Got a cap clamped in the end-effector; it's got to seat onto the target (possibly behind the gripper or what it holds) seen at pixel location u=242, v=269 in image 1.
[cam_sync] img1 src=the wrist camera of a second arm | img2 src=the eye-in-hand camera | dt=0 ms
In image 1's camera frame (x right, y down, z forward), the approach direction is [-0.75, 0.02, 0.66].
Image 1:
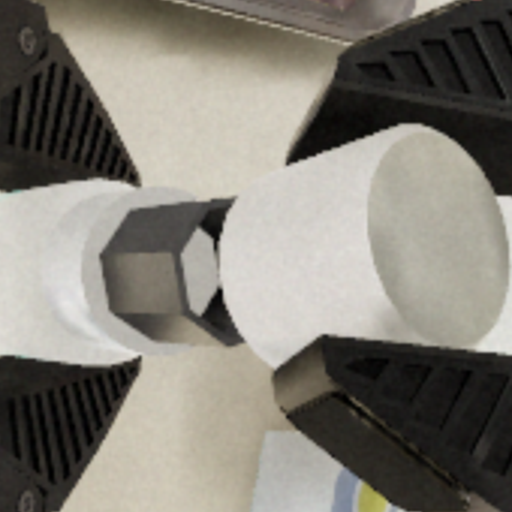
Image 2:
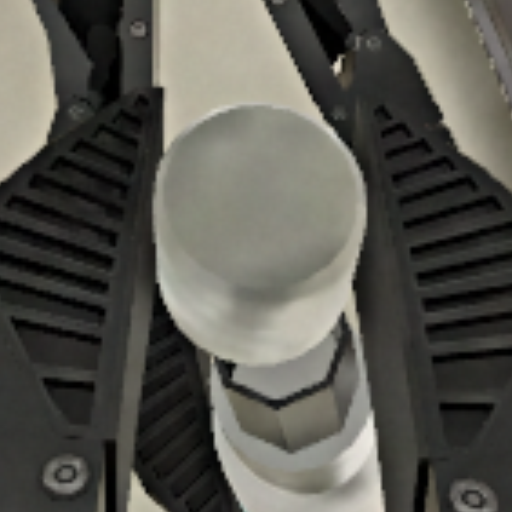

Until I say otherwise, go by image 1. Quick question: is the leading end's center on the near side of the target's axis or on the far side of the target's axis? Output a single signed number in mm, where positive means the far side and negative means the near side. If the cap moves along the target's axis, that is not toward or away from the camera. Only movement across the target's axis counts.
-3
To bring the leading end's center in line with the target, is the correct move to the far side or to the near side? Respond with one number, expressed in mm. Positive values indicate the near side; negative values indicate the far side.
-3
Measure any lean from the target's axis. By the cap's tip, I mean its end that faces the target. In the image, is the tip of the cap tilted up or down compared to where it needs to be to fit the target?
down
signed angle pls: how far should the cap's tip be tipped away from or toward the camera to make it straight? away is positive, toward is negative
+3°
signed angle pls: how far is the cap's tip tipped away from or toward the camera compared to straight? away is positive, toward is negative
-3°
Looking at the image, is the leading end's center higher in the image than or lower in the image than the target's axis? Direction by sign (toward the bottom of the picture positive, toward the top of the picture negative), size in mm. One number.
+1
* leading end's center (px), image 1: (308, 273)
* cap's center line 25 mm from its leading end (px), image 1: (441, 240)
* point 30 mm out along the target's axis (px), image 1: (369, 266)
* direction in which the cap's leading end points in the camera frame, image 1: [-0.77, 0.17, 0.61]
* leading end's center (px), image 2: (253, 265)
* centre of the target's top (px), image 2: (276, 330)
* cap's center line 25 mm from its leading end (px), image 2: (259, 193)
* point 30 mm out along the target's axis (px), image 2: (253, 254)
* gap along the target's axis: 20 mm
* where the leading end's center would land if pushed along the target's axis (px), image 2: (268, 315)
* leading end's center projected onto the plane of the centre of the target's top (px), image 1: (227, 274)
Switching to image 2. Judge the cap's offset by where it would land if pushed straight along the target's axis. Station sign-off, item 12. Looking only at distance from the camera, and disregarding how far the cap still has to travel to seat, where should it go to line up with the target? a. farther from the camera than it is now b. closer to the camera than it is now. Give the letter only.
b
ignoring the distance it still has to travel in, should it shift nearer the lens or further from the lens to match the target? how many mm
nearer the lens, 3 mm
